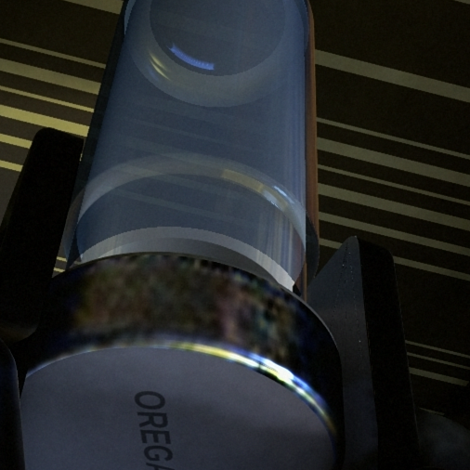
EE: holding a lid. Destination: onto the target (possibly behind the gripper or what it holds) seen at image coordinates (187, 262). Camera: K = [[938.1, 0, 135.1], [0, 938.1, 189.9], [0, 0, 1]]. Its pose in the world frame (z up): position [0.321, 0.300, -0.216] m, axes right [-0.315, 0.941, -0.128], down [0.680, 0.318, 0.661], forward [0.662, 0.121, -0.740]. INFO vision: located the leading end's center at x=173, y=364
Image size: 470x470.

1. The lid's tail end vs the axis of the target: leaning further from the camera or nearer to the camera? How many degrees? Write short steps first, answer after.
Leading end at x=173, y=364
10 mm back along its center line: x=166, y=427
If it were straight, that would be at x=165, y=426
The difference has a component of 0.5 px further from the camera
At about 4.51 px/mm, that's 0.5 / 4.51 = 0.1 mm
Its tail end leans asin(0.1 / 10) = 1° that way, so its leading end points nearer to the camera
=> further, 1 degree
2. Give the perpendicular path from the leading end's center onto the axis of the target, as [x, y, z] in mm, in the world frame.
[11.0, 3.4, 0.0]
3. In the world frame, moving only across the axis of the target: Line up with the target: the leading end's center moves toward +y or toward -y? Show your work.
Move to the right ≈ 0.3 mm, along [-0.27, 0.96, 0.00]
Move further from the camera ≈ 11.5 mm, along [0.96, 0.27, 0.00]
y: 0.3 × 0.96 + 11.5 × 0.27 = 3.4 mm
=> +y
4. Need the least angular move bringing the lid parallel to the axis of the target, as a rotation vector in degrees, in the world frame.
[1, -1, 0]
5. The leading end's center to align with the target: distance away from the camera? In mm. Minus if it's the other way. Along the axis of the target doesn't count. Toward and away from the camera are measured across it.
11.5
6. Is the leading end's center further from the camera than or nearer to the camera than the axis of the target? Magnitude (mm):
nearer, 11.5 mm
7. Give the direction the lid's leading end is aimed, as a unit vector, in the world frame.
[-0.01, -0.01, -1.00]
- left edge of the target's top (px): x=62, y=246
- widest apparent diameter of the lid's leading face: 330 px
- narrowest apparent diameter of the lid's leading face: 203 px
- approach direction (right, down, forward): [0.13, -0.66, 0.74]
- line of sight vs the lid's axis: 53 degrees
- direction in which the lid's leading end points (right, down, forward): [0.12, -0.67, 0.73]
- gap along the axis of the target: 30.4 mm
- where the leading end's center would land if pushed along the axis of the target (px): x=192, y=212
